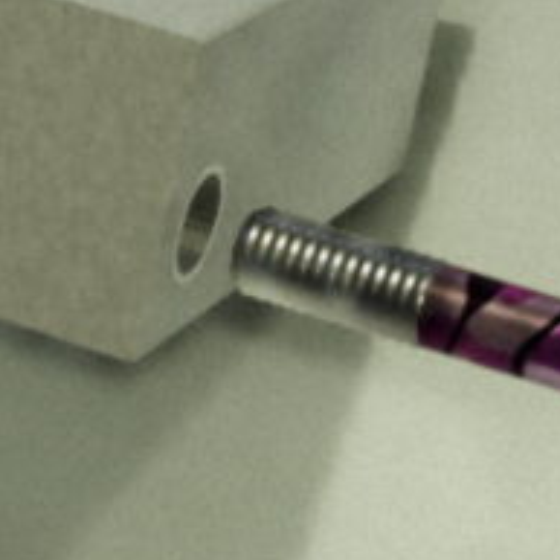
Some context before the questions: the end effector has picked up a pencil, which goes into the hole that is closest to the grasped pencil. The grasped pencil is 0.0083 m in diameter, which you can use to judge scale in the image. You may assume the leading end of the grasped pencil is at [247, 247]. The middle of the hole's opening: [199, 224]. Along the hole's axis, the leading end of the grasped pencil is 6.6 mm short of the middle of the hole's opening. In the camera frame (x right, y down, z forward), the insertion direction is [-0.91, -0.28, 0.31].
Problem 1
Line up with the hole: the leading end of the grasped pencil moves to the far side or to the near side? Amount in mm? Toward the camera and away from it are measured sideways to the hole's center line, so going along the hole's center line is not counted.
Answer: Far side, 5 mm
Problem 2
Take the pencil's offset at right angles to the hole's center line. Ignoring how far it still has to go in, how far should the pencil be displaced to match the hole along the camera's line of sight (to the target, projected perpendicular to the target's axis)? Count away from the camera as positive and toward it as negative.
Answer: +5 mm
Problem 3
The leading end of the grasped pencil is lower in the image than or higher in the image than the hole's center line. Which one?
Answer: Lower
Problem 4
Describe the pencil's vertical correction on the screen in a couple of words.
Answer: Move it up
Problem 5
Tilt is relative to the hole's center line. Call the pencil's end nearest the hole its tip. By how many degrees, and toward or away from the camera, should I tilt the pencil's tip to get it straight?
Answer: 5 degrees, toward the camera.
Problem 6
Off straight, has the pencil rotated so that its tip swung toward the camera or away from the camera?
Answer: Away from the camera
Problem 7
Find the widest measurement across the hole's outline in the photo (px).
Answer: 106 px
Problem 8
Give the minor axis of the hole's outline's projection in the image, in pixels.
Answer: 31 px
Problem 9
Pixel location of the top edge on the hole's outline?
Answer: [215, 173]
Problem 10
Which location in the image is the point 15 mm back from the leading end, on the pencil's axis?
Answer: [398, 294]
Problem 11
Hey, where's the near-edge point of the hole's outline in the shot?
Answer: [184, 219]
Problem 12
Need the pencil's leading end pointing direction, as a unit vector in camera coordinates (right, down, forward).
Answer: [-0.88, -0.27, 0.39]
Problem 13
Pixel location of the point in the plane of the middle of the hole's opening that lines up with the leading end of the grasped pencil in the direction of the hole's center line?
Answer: [181, 226]
